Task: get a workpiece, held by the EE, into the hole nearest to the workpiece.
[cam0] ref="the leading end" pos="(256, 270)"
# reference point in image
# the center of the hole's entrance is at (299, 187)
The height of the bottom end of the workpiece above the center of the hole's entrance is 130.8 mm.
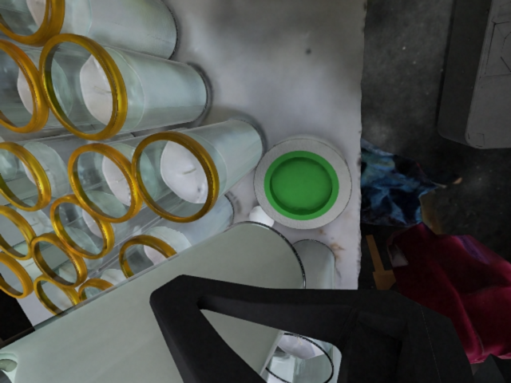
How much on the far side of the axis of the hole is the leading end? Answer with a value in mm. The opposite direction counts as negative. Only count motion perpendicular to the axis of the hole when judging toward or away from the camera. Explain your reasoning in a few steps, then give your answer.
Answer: Leading end at (256, 270), hole at (299, 187)
Gap along the axis ≈ 130.8 mm
Pushed straight in, it lands at (286, 197)
Its miss has a component of 14.3 px farther from the camera
Scale that way ≈ 0.78 px/mm
Offset = 14.3 / 0.78 = 18.3 mm
Answer: 18.3
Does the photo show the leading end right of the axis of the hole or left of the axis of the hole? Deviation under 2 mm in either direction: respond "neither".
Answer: Left
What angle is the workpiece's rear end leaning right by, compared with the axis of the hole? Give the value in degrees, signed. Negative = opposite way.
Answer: -15
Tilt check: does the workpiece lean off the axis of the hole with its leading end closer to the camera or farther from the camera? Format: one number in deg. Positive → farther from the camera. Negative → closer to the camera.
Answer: 7
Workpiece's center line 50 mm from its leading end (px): (208, 315)
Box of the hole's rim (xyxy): [269, 157, 332, 215]
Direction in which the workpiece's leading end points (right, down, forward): [0.48, -0.16, 0.86]
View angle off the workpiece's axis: 40°
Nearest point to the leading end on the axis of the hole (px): (278, 256)
